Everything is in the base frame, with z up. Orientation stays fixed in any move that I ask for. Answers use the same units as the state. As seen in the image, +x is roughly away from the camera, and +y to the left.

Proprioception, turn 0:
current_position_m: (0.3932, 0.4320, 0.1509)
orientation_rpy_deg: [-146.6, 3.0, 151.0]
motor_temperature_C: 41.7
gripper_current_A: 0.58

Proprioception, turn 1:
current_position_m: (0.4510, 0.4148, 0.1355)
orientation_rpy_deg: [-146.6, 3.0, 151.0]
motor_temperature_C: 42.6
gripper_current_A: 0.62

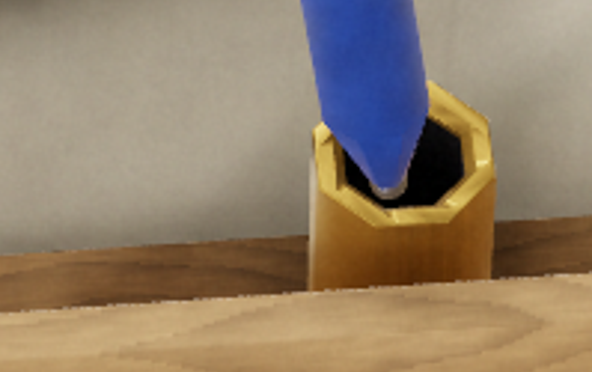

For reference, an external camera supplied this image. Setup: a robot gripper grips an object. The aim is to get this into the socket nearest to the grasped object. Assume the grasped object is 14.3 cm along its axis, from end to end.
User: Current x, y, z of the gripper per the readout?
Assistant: (0.4510, 0.4148, 0.1355)
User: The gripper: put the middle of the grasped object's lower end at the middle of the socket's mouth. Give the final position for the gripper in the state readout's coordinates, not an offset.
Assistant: (0.4577, 0.4137, 0.1325)
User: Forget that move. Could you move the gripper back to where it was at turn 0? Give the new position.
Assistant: (0.3932, 0.4320, 0.1509)
